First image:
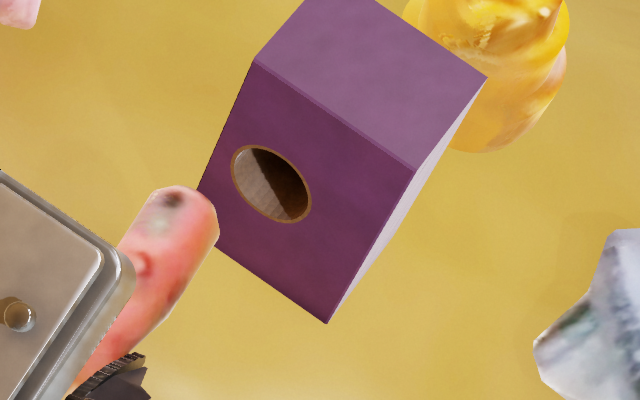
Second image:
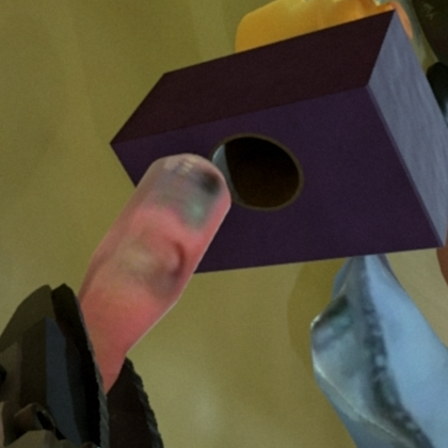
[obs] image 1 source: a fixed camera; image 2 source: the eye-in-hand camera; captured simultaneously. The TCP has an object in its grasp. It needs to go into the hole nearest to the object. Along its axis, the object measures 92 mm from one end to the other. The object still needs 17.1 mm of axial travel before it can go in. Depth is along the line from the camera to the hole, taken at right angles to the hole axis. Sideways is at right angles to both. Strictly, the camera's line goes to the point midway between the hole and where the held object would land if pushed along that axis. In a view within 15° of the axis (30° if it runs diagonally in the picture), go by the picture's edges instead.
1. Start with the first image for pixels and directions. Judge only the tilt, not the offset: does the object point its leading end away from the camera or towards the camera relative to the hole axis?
Towards
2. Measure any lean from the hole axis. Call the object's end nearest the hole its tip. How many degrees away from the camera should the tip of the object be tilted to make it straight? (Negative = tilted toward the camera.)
7°
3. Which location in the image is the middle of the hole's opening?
(271,184)
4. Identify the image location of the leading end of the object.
(193,203)
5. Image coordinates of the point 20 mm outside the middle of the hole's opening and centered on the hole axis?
(232,231)
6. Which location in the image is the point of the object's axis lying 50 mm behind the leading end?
(98,346)
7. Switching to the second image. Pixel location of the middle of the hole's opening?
(255,173)
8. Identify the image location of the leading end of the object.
(197,174)
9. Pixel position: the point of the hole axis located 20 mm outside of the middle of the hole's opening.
(231,222)
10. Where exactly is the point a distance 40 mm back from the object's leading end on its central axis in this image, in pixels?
(117,304)
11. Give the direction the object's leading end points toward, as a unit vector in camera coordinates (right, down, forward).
[0.43, -0.57, 0.70]
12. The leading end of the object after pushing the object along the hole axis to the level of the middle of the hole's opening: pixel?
(220,135)
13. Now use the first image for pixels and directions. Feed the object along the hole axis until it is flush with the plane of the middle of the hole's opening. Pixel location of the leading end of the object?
(226,164)
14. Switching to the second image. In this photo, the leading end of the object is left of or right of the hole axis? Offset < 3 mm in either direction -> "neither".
Left
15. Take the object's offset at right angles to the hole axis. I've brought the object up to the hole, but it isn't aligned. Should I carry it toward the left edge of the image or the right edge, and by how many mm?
The right edge, 13.1 mm
